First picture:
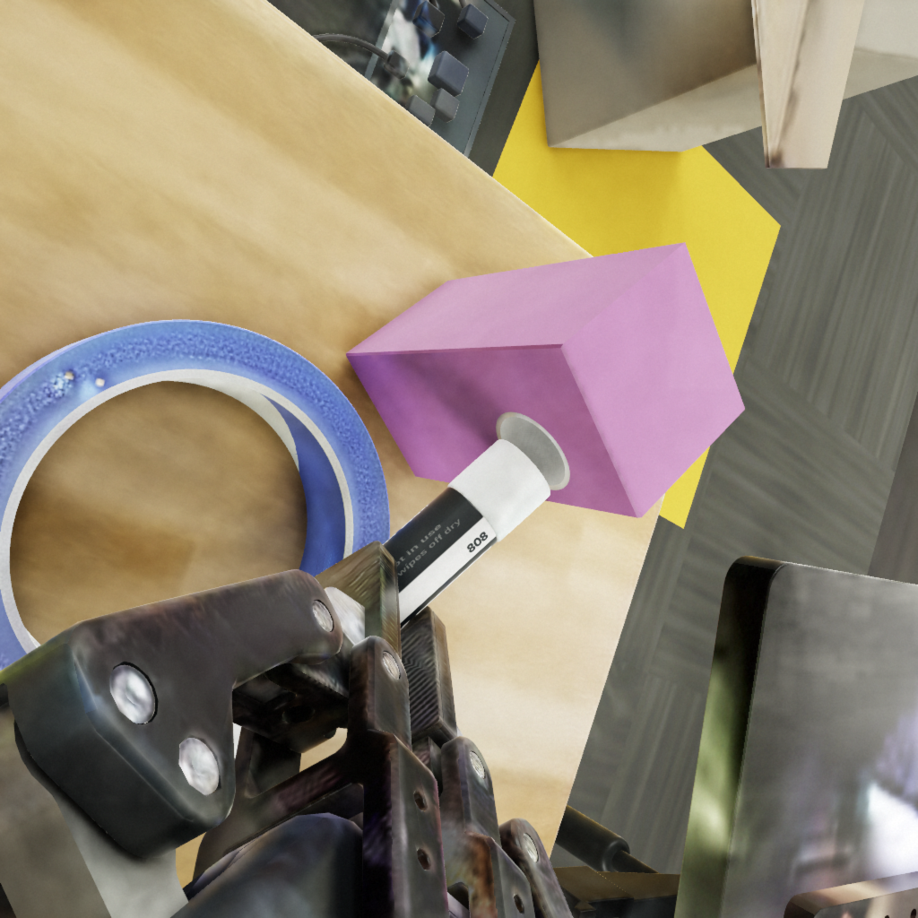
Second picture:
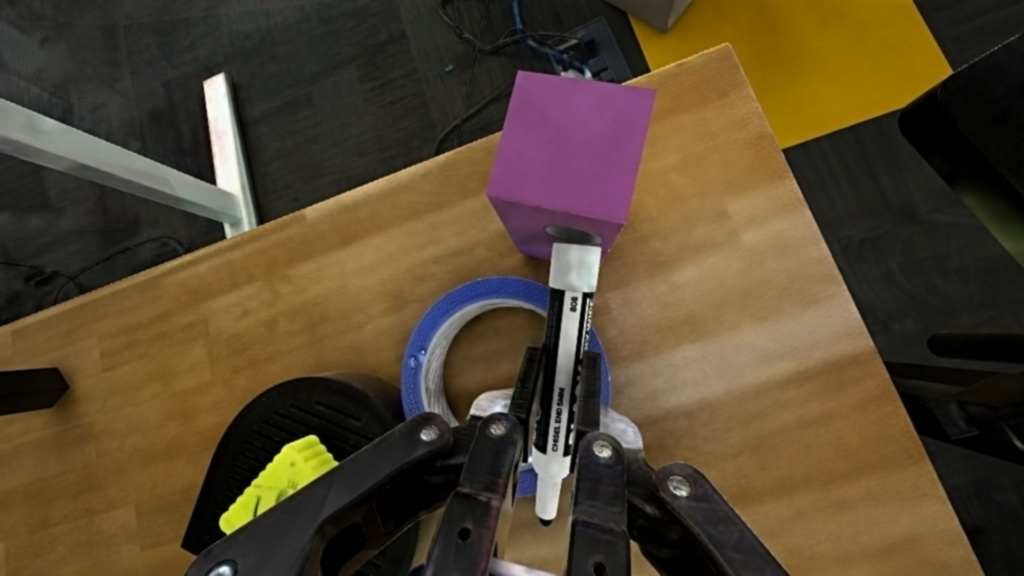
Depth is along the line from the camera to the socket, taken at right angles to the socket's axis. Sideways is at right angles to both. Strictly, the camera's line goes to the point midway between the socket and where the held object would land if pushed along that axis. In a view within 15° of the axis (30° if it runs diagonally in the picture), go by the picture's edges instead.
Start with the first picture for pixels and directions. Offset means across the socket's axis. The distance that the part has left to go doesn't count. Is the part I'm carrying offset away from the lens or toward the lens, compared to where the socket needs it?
It's offset away from the lens.

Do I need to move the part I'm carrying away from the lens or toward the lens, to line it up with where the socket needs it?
I need to move it toward the lens.

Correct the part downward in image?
No

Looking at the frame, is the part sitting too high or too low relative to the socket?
Too low

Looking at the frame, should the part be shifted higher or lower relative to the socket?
Higher

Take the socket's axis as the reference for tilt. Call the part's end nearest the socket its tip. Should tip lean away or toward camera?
away
